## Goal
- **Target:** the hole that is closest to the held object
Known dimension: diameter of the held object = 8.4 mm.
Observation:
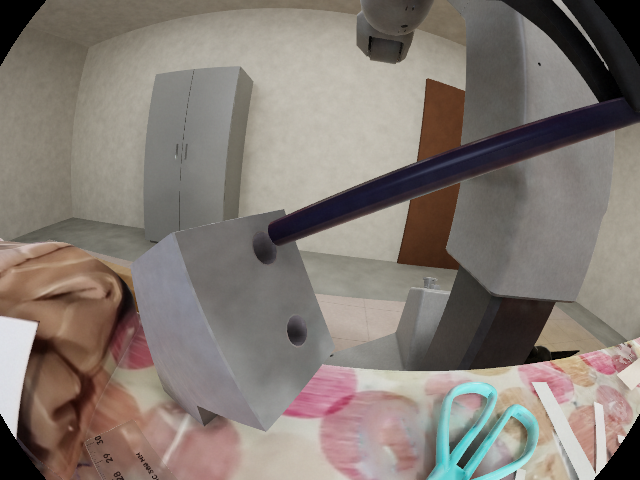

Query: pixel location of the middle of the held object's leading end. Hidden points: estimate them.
(275, 234)

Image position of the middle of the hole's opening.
(265, 248)

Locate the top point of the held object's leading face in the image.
(271, 221)

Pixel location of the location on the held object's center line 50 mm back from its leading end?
(434, 173)

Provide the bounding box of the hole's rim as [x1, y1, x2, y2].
[253, 232, 276, 264]

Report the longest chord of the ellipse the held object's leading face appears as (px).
26 px

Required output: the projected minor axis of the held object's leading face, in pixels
16 px

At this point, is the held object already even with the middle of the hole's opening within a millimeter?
No

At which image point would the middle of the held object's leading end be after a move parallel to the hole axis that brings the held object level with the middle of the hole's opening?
(263, 239)

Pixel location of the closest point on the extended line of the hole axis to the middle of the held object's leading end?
(278, 243)

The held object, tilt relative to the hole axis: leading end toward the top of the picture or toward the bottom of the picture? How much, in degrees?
Down, 1°

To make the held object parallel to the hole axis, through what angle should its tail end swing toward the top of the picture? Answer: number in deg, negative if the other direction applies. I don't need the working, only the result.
-1

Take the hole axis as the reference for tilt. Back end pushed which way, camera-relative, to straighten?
Toward the camera.

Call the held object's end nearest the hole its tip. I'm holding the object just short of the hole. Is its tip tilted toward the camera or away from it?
Toward the camera.
